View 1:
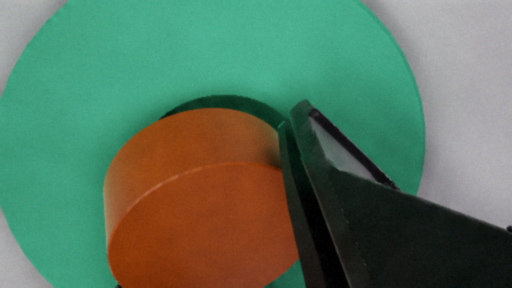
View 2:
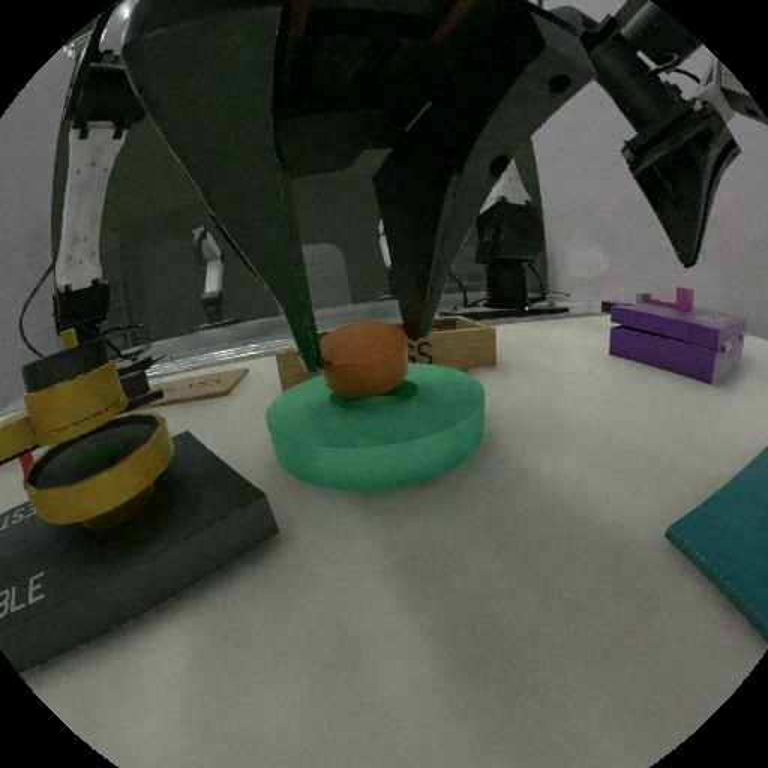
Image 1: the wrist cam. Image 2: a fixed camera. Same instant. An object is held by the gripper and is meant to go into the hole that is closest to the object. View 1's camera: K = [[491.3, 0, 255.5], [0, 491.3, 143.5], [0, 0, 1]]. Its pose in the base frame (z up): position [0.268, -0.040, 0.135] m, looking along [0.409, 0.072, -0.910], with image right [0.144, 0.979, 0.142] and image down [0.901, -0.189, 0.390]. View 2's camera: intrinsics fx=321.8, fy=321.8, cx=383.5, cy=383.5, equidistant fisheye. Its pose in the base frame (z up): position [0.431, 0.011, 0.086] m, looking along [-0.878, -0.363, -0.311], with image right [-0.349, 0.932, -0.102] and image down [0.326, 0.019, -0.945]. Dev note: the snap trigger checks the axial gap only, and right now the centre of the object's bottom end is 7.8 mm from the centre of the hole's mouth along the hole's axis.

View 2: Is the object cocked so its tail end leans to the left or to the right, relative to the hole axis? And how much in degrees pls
Left, 2 deg
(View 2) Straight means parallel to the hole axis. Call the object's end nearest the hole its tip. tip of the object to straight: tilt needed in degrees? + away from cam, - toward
-18°
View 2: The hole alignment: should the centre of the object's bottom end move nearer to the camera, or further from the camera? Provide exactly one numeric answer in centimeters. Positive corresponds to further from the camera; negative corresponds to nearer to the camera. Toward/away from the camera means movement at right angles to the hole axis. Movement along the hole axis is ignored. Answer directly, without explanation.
-0.5
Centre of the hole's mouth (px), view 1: (222, 179)
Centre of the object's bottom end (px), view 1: (201, 184)
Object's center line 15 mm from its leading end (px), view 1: (217, 244)
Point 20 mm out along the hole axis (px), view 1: (231, 232)
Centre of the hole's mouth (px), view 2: (373, 392)
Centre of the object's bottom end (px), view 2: (365, 371)
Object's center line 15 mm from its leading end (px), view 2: (360, 340)
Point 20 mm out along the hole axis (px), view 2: (368, 344)
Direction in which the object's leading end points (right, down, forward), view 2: [0.11, 0.80, 0.59]
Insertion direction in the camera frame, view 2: [0.10, 0.95, 0.31]
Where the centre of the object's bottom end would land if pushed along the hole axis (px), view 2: (368, 388)
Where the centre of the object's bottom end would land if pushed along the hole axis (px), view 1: (199, 167)
